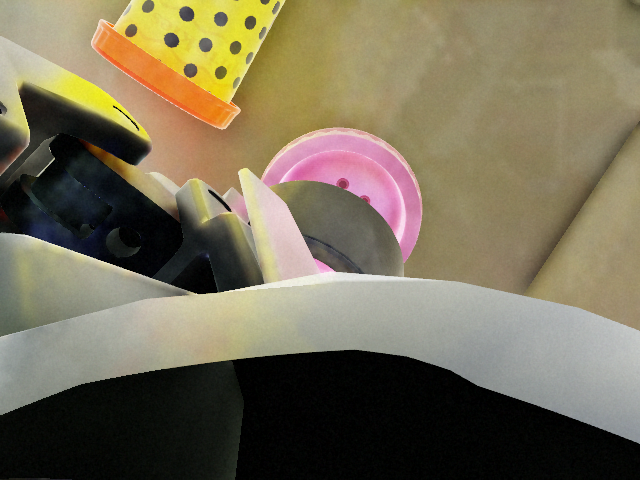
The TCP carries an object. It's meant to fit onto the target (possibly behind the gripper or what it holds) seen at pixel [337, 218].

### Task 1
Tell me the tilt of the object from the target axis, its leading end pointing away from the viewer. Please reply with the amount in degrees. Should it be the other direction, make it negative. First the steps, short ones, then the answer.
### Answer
Leading end at (313, 262)
10 mm back along its center line: (303, 283)
If it were straight, that would be at (310, 277)
The difference has a component of 8.2 px away from the viewer
At about 3.9 px/mm, that's 8.2 / 3.9 = 2.1 mm
Its tail end leans asin(2.1 / 10) = 12° that way, so its leading end points toward the viewer
=> -12
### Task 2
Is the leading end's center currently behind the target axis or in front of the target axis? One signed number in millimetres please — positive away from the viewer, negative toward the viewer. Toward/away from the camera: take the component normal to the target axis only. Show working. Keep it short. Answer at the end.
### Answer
Leading end at (313, 262), target at (337, 218)
Gap along the axis ≈ 33.0 mm
Pushed straight on, it lands at (321, 225)
Its miss has a component of 9.6 px away from the viewer
Scale that way ≈ 3.21 px/mm
Offset = 9.6 / 3.21 = 3.0 mm
=> +3.0
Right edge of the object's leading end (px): (402, 285)
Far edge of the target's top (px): (324, 294)
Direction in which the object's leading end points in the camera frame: [0.24, -0.47, 0.85]
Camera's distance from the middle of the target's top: 19.8 cm
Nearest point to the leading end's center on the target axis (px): (332, 254)
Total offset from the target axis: 5.4 mm
